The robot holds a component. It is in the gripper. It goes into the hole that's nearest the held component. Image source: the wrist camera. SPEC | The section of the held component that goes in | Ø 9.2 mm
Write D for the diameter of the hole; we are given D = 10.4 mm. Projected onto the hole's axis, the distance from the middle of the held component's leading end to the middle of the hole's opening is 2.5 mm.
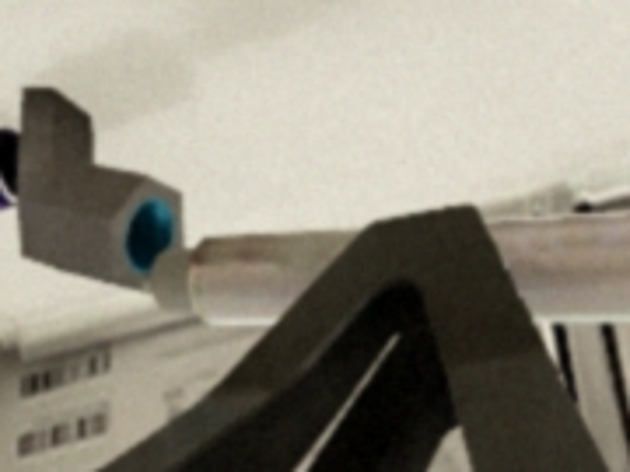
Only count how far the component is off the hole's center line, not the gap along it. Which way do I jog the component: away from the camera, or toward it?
away

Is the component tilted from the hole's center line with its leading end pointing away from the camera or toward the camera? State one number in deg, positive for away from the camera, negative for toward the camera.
3

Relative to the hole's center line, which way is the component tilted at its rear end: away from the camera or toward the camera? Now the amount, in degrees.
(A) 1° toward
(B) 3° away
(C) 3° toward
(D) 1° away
C

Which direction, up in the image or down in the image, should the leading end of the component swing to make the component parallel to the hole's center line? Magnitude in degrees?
12° up

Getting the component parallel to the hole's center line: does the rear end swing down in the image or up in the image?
Down

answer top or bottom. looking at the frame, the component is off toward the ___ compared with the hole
bottom

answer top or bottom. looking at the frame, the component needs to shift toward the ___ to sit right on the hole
top
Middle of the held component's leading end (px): (142, 282)
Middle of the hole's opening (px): (150, 235)
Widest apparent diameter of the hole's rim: 71 px
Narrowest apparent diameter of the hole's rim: 44 px
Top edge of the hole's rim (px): (158, 201)
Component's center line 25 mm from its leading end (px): (286, 277)
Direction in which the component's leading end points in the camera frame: [-0.82, 0.02, 0.57]
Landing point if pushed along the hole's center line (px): (129, 278)
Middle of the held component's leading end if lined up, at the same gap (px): (163, 238)
